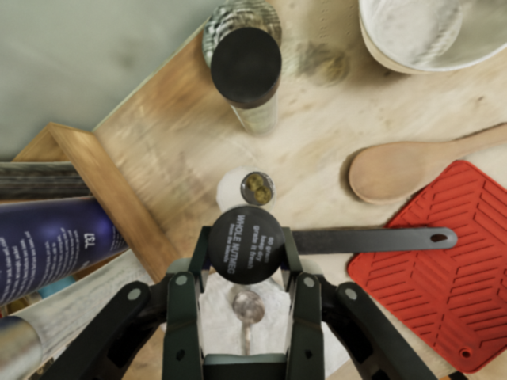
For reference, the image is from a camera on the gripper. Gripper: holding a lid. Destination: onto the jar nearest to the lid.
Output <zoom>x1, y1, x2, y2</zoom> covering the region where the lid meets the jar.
<zoom>150, 120, 350, 320</zoom>
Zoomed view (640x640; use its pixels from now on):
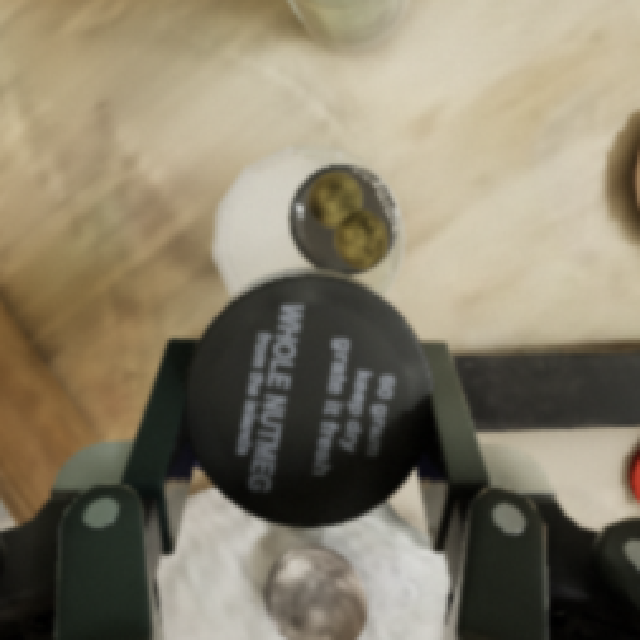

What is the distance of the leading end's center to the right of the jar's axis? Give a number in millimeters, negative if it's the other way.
+2.5

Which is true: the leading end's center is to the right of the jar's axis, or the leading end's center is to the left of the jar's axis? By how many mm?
Right, 2.5 mm

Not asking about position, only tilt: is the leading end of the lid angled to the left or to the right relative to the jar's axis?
Left

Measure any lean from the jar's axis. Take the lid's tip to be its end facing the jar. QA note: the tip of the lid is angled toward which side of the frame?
Left

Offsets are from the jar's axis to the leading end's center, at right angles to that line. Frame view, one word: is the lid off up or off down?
down

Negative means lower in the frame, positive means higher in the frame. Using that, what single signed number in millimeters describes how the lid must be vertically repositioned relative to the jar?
+29.9 mm

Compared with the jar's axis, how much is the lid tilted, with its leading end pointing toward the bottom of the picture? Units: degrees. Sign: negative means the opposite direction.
+2
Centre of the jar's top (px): (304, 242)
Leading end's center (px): (308, 382)
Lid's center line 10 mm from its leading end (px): (309, 397)
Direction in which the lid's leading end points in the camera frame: [-0.07, -0.02, 1.00]

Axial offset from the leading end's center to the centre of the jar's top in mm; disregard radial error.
Unclear from nearly end-on: probably 2 to 16 mm. A side view would settle it.
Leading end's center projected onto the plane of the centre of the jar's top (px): (314, 370)
